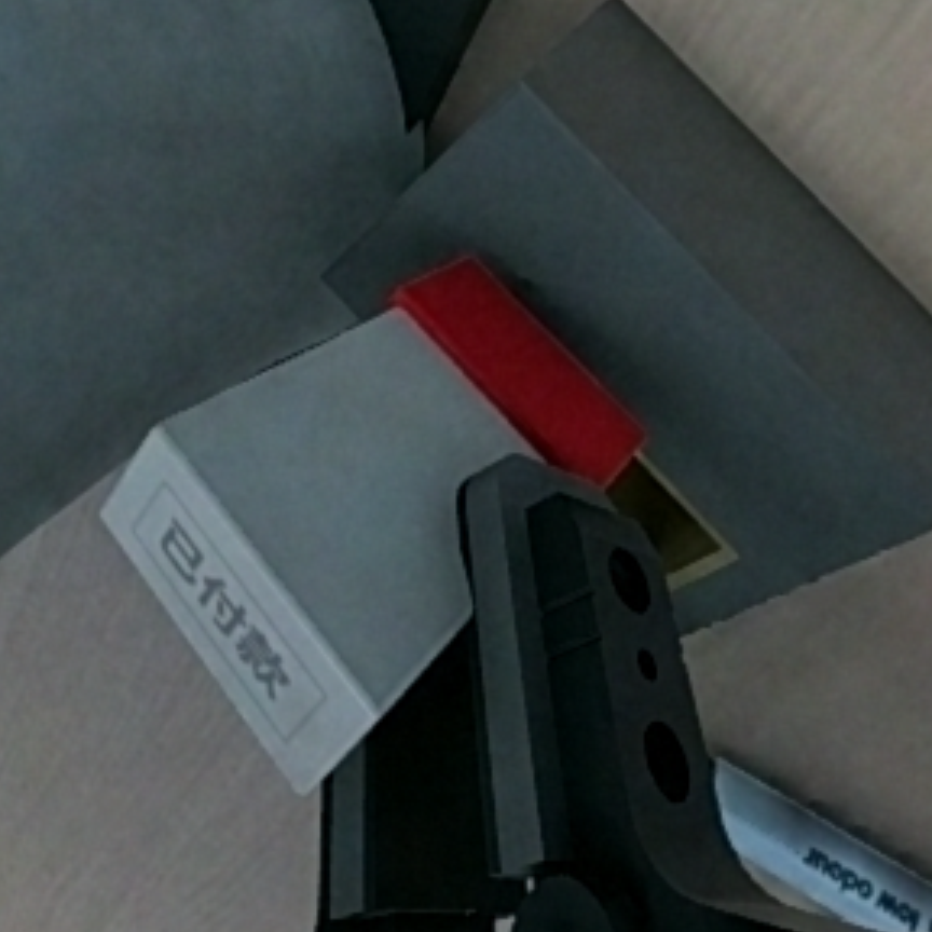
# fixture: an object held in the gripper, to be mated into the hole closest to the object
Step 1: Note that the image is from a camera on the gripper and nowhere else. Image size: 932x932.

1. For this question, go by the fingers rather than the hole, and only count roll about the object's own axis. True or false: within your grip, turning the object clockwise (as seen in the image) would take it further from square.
False
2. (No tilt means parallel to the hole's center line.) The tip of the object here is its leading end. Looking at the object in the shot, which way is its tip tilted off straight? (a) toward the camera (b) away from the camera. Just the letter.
b
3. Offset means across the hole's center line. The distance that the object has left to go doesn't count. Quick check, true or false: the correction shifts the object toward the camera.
False
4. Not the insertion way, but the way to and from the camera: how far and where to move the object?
21.0 mm farther from the camera
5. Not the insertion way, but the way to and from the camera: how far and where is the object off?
21.0 mm too close to the camera
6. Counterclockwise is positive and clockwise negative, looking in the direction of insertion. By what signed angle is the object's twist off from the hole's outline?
+10.7°
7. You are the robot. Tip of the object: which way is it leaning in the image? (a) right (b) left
a
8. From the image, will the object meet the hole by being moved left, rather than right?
No
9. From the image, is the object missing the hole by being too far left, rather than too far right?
Yes
